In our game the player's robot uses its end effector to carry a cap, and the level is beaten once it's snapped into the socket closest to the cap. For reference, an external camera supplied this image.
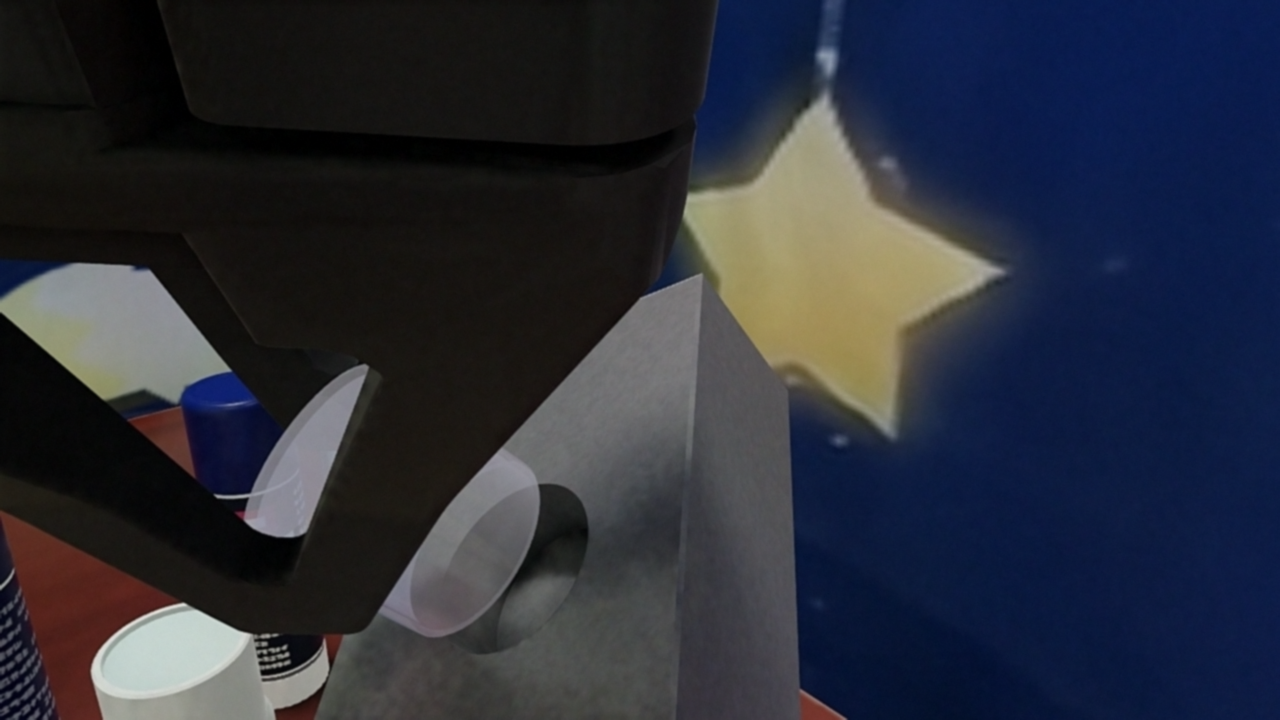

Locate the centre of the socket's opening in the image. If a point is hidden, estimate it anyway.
(511, 563)

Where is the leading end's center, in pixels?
(470, 543)

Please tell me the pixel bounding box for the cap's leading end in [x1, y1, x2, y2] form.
[405, 460, 540, 638]

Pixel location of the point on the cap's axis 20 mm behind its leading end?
(346, 470)

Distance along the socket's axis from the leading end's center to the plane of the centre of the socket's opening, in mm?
8.4 mm

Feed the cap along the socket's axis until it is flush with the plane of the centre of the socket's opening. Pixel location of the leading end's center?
(510, 573)

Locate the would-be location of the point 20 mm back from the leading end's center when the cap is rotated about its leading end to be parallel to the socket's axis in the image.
(359, 461)

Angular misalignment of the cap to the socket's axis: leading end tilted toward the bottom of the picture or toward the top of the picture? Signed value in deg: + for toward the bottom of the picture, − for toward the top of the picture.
-5

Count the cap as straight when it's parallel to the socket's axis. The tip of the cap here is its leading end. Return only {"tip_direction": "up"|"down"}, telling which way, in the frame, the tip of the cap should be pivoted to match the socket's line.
{"tip_direction": "down"}

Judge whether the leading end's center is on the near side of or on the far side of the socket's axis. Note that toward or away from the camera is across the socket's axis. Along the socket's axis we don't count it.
Near side

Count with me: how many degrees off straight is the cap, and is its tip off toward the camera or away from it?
4 degrees, toward the camera.

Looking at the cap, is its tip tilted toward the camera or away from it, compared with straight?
toward
